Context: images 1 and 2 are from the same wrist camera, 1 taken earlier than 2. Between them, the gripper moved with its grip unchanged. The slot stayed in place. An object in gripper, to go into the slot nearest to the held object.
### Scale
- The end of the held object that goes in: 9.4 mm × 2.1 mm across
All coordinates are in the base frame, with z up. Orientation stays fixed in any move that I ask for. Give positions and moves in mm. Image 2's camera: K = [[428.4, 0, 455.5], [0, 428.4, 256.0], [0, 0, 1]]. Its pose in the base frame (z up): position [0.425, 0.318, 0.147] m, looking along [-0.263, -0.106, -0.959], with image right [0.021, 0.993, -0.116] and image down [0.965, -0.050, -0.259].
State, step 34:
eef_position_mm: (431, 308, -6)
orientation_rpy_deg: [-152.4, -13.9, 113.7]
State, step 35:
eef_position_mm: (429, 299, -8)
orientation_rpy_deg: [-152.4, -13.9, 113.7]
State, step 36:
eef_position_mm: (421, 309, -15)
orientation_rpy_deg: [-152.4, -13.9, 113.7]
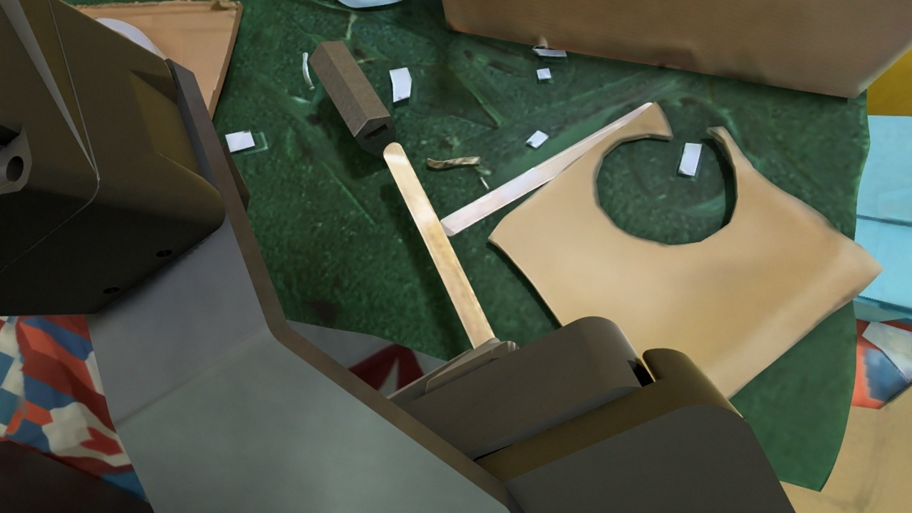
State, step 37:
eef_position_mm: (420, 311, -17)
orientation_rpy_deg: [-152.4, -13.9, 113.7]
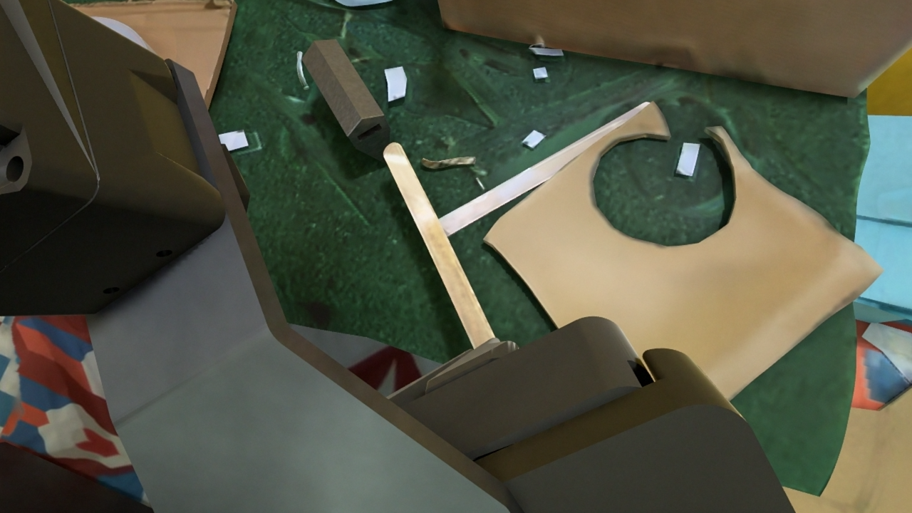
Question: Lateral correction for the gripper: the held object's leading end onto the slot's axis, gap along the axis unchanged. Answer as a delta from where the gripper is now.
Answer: (2, -4, 1)

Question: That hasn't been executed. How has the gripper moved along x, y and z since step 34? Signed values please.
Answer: (-11, 3, -11)
